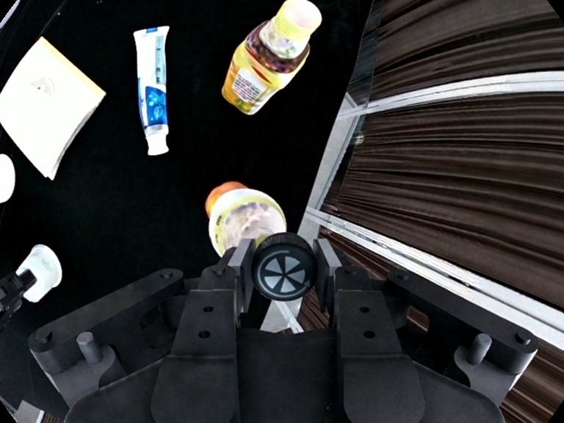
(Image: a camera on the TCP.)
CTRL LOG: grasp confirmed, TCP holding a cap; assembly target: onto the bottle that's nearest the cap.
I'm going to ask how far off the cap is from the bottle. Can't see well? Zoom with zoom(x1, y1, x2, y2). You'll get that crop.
zoom(230, 190, 340, 300)
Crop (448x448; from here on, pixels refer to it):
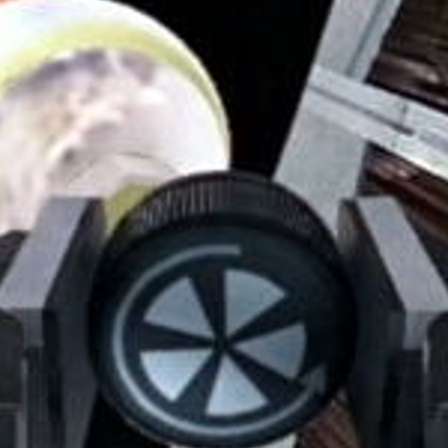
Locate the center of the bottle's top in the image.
[142, 250]
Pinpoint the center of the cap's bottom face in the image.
[220, 286]
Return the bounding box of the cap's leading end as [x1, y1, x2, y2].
[98, 169, 343, 392]
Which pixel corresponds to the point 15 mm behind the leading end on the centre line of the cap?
[222, 341]
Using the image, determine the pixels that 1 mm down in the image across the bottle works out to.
6.0
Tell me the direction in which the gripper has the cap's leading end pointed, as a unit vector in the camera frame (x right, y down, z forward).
[0.00, -0.21, 0.98]
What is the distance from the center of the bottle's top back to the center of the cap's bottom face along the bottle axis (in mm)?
28.8 mm
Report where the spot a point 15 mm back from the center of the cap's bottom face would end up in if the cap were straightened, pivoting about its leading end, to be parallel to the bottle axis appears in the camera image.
[265, 335]
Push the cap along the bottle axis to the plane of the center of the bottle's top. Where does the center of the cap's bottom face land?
[158, 218]
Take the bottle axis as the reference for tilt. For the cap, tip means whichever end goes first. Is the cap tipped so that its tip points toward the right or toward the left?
Its tip points toward the right.
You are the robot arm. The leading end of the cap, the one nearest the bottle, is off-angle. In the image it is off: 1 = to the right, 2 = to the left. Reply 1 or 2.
1
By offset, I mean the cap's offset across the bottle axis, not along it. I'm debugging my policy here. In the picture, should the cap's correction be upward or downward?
Downward
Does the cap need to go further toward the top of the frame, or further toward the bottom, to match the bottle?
Further toward the bottom
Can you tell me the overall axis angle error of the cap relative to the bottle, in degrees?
19°
